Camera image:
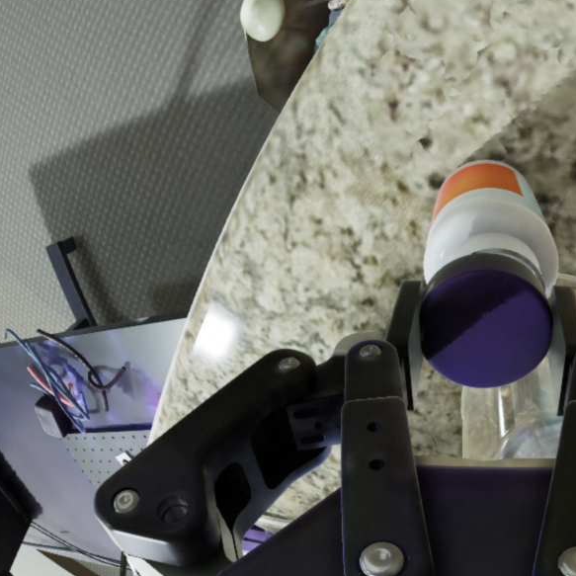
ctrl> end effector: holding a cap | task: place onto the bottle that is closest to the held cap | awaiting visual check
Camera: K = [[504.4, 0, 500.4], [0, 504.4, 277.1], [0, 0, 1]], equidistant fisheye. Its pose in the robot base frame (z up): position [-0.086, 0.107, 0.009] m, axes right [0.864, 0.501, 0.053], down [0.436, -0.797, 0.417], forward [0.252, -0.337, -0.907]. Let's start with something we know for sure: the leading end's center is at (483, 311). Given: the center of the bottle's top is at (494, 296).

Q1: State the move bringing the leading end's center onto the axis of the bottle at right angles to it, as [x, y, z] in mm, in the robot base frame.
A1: [2.9, 2.2, 0.0]

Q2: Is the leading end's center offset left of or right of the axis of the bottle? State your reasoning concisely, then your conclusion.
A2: Leading end at (483, 311), bottle at (494, 296)
Gap along the axis ≈ 9.3 mm
Pushed straight on, it lands at (483, 297)
Its miss has a component of 11.1 px left
Scale that way ≈ 3.04 px/mm
Offset = 11.1 / 3.04 = 3.7 mm
Answer: left

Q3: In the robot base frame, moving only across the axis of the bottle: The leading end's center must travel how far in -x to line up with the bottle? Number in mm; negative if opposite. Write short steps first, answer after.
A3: Move right ≈ 3.6 mm, along [0.84, 0.55, 0.00]
Move away from the camera ≈ -0.3 mm, along [0.55, -0.84, 0.00]
x: 3.6 × 0.84 + -0.3 × 0.55 = 2.9 mm
Answer: -2.9

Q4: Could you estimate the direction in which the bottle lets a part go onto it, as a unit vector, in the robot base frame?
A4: [0.00, 0.00, -1.00]

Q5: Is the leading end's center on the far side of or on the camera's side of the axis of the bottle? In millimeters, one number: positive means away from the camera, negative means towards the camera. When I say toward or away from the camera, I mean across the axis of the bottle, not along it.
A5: 0.3

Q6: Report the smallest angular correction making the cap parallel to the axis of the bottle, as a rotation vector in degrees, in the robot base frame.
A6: [0, -1, 0]

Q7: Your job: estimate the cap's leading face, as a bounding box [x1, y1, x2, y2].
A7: [420, 252, 547, 363]

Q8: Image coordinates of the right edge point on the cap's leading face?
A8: (547, 306)

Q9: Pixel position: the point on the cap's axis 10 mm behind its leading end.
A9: (485, 327)

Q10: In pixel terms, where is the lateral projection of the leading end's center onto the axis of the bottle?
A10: (495, 309)

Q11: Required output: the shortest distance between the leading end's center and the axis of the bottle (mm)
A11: 3.7 mm
